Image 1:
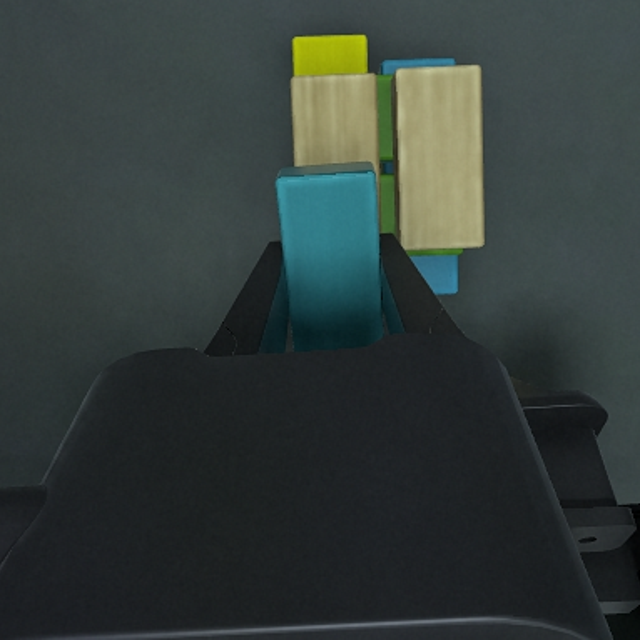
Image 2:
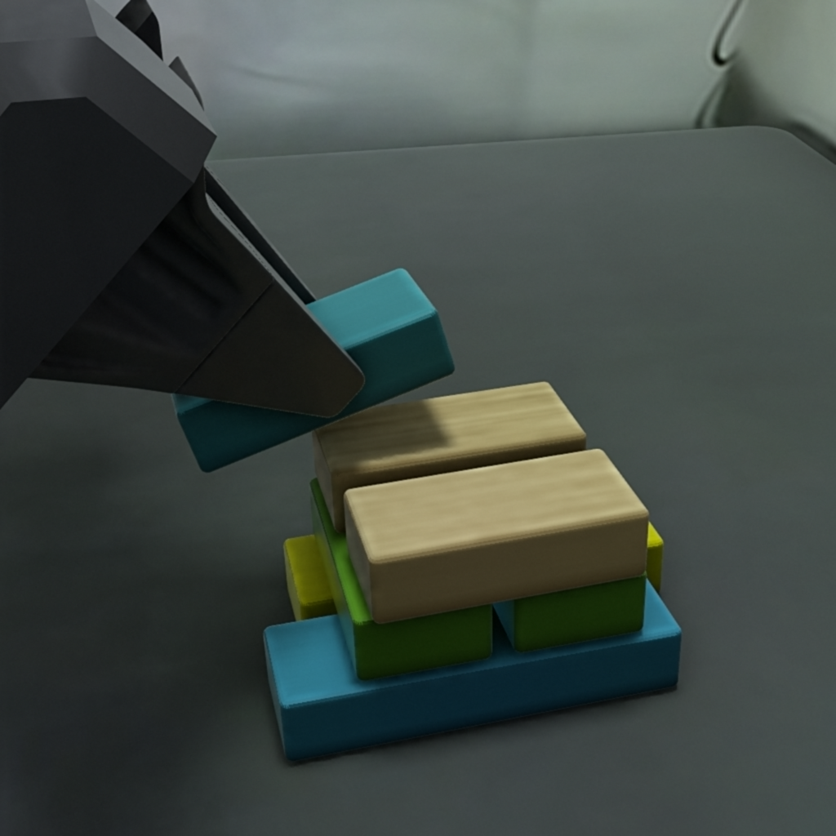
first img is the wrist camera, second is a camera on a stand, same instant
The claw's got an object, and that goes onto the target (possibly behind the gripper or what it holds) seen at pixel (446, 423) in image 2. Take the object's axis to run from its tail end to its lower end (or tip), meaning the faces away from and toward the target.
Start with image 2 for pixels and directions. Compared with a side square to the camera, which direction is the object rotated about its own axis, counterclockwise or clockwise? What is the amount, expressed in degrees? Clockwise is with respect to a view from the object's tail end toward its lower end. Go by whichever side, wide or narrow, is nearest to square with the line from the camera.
counterclockwise, 2 degrees
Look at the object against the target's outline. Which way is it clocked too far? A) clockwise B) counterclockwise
B
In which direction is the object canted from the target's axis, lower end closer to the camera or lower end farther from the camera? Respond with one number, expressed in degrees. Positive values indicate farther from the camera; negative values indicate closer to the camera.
2
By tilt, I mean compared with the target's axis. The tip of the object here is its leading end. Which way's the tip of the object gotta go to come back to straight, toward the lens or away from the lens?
Toward
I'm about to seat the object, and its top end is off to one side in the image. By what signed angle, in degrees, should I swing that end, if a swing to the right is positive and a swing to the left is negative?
14°
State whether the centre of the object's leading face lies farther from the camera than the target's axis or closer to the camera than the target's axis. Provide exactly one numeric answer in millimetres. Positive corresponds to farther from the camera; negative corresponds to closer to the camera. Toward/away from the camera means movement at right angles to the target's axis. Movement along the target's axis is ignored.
-3.1
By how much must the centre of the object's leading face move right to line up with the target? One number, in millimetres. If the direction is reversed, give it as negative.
26.9
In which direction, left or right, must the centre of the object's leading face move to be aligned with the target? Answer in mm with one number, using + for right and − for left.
26.9
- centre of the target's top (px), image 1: [337, 166]
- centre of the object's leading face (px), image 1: [333, 256]
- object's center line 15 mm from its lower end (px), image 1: [333, 274]
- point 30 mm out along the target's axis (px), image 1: [338, 158]
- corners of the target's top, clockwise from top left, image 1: [288, 74], [377, 70], [383, 255], [298, 259]
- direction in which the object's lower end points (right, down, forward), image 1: [0.01, -0.36, 0.93]
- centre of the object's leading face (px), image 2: [319, 398]
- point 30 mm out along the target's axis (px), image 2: [443, 296]
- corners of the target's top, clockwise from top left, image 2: [308, 413], [548, 377], [589, 433], [331, 474]
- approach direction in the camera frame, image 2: [0.03, 0.87, 0.49]
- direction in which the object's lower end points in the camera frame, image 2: [0.28, 0.82, 0.50]
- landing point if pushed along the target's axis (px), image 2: [322, 437]
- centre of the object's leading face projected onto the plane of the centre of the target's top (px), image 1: [333, 254]
